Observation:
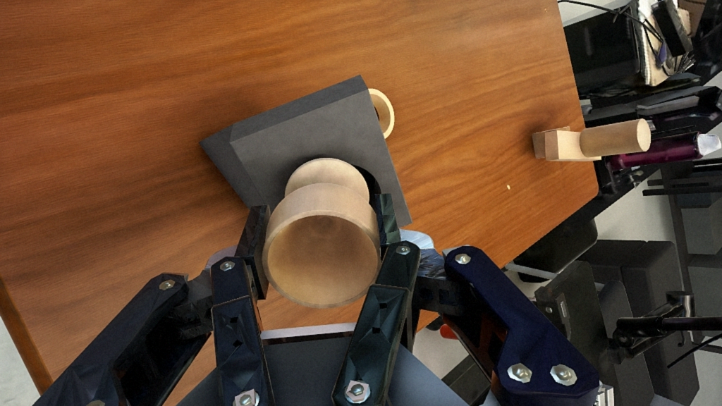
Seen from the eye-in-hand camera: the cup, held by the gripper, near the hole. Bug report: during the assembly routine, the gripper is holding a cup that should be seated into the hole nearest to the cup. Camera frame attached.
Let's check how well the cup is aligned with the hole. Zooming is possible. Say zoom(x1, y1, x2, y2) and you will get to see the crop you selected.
zoom(230, 70, 500, 340)
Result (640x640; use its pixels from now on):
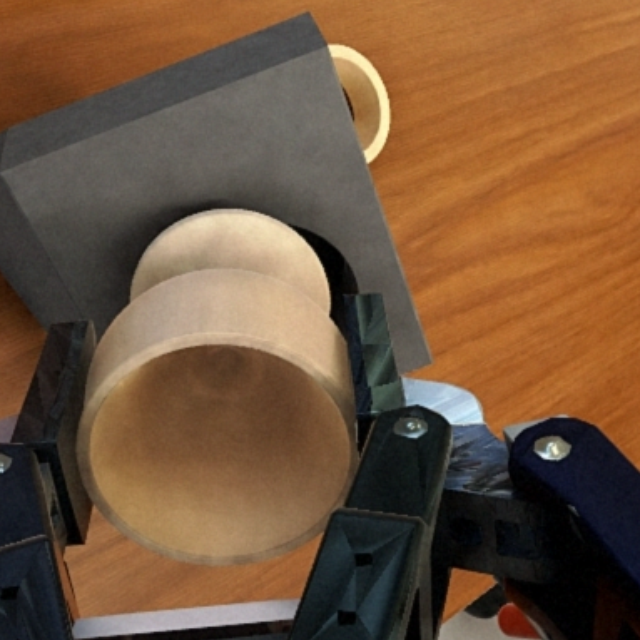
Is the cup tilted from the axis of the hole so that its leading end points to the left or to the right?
Right
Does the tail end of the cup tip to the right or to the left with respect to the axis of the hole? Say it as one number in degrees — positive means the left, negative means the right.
6
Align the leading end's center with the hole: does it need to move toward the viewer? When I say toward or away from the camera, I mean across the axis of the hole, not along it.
No
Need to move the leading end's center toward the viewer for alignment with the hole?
No
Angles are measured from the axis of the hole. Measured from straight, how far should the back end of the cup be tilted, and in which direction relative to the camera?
6°, away from the camera
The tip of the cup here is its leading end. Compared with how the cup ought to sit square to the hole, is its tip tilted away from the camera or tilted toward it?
Away from the camera
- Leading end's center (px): (231,297)
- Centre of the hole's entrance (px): (260,311)
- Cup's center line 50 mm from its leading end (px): (223,432)
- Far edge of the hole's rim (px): (276,390)
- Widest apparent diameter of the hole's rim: 201 px
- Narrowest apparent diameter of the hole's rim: 168 px
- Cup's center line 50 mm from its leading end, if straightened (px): (259,449)
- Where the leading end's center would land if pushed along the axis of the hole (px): (228,280)
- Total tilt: 8°
